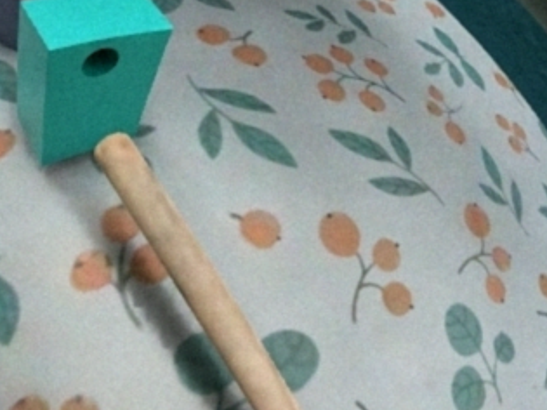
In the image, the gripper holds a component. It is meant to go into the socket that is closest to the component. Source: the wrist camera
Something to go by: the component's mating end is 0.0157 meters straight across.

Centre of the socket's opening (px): [100, 62]
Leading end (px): [107, 140]
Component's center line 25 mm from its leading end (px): [138, 188]
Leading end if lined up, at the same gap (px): [136, 117]
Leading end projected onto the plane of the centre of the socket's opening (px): [74, 85]
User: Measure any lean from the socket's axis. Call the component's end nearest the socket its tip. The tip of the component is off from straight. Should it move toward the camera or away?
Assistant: away
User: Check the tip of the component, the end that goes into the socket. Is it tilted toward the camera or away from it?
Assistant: Toward the camera
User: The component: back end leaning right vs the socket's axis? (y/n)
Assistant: Yes
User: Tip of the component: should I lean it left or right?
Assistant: Right.
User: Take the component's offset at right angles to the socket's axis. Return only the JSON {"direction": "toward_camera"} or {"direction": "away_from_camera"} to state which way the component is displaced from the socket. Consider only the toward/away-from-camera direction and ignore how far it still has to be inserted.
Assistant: {"direction": "away_from_camera"}
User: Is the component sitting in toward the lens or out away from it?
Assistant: out
